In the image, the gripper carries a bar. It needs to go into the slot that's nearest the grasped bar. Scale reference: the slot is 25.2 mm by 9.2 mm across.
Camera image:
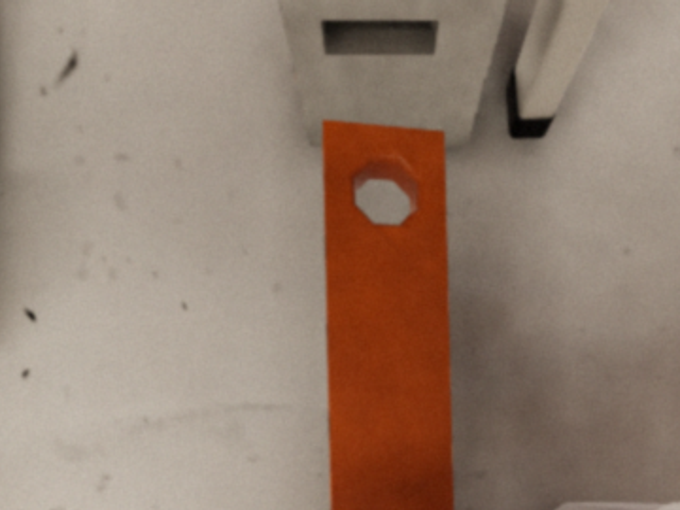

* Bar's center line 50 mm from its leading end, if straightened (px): [392, 384]
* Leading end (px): [382, 137]
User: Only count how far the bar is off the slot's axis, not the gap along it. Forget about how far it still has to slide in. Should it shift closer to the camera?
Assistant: No
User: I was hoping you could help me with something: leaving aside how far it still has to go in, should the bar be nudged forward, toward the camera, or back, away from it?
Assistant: back
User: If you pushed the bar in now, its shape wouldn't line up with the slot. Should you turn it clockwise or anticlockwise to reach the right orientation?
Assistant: Turn it anticlockwise.
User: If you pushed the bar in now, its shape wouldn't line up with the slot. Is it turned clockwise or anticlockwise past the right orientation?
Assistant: It's turned clockwise past it.
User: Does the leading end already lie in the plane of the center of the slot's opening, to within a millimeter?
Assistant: No
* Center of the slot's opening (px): [379, 38]
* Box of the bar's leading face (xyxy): [321, 118, 444, 154]
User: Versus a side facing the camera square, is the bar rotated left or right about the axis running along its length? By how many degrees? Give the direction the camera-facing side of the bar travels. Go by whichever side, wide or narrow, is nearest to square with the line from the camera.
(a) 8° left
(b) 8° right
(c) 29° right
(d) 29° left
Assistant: b
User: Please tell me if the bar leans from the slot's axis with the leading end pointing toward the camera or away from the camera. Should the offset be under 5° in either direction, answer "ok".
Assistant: ok
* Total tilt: 1°
